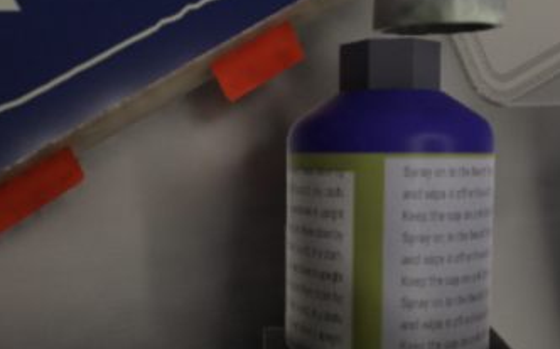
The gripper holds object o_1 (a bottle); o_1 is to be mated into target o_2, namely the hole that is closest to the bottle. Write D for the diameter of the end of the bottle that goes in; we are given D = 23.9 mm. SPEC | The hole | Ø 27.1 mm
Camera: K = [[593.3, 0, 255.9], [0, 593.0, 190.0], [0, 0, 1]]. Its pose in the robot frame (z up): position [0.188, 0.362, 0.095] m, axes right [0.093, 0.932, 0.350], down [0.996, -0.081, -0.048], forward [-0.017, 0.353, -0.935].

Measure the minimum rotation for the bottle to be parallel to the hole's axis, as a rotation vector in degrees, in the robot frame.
[1, 5, 3]
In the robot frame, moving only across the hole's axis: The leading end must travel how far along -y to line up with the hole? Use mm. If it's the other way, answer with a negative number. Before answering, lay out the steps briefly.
Move right ≈ 11.5 mm, along [0.11, 0.81, 0.57]
Move to the far side ≈ 2.3 mm, along [-0.16, 0.58, -0.80]
y: 11.5 × 0.81 + 2.3 × 0.58 = 10.6 mm
So: -10.6
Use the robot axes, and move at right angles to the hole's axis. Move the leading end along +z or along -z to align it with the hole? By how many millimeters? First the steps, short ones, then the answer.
Move right ≈ 11.5 mm, along [0.11, 0.81, 0.57]
Move to the far side ≈ 2.3 mm, along [-0.16, 0.58, -0.80]
z: 11.5 × 0.57 + 2.3 × -0.8 = 4.7 mm
So: 4.7 mm +z
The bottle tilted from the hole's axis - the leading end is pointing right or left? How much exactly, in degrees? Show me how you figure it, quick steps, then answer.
Leading end at (388, 47)
50 mm back along its center line: (385, 246)
If it were straight, that would be at (385, 241)
The difference has a component of 0.7 px right
At about 3.95 px/mm, that's 0.7 / 3.95 = 0.2 mm
Its back end leans asin(0.2 / 50) = 0° that way
So: 0 degrees
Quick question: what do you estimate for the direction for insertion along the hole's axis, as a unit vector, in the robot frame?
[-0.98, 0.00, 0.19]
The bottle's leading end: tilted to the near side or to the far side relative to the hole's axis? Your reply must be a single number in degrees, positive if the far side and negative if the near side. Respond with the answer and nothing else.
+6
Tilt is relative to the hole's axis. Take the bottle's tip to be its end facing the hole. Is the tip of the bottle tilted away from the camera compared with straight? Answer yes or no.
yes
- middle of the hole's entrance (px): (436, 29)
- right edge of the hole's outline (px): (495, 26)
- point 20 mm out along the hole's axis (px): (434, 110)
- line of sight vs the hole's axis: 85 degrees
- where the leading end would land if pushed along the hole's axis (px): (388, 30)
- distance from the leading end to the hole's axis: 11.7 mm
